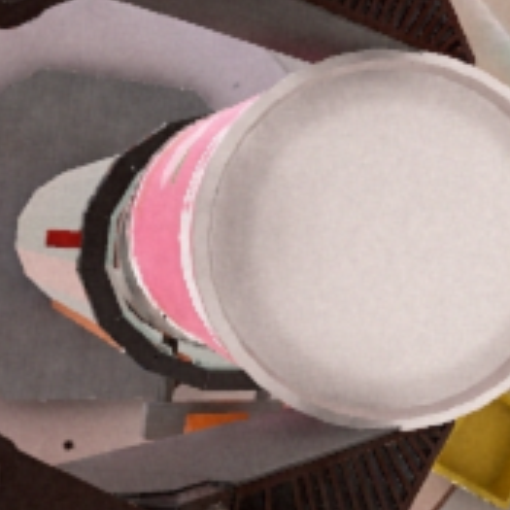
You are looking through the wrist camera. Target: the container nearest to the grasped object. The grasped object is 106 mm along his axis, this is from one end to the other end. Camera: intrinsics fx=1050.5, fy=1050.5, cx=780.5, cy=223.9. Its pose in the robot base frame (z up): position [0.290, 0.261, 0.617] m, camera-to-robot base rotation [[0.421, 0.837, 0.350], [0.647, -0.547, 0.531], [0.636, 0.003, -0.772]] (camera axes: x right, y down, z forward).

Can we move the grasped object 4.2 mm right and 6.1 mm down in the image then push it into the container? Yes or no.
No. Tilt the grasped object's tail end 3° right, pivoting on its leading end. Then make that move, and guide it straight in.
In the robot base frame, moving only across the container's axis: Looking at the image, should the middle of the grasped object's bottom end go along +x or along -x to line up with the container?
+x
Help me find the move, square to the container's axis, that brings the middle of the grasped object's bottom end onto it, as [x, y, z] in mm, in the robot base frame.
[7.4, 0.2, 0.0]
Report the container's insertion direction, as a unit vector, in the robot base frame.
[0.00, 0.00, -1.00]
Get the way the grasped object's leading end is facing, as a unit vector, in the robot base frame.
[0.02, 0.05, -1.00]
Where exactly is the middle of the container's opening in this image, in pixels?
[247, 251]
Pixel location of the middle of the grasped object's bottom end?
[273, 230]
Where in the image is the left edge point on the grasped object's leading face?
[125, 231]
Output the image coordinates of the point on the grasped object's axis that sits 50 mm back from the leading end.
[324, 234]
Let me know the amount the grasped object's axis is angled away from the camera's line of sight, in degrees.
11°
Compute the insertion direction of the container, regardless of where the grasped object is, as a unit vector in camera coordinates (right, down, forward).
[-0.64, 0.00, 0.77]
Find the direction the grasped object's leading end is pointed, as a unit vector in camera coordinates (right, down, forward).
[-0.60, -0.01, 0.80]
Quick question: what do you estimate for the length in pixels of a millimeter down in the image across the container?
3.6
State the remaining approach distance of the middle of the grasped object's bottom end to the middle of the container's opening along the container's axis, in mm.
Can't tell exactly from nearly end-on: about 21 to 55 mm. A look from the side would help.
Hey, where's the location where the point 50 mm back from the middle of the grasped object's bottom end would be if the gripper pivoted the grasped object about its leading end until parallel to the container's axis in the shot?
[337, 232]
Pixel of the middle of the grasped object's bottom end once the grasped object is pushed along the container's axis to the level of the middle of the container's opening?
[230, 229]
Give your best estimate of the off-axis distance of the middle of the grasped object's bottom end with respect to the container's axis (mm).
7.4 mm
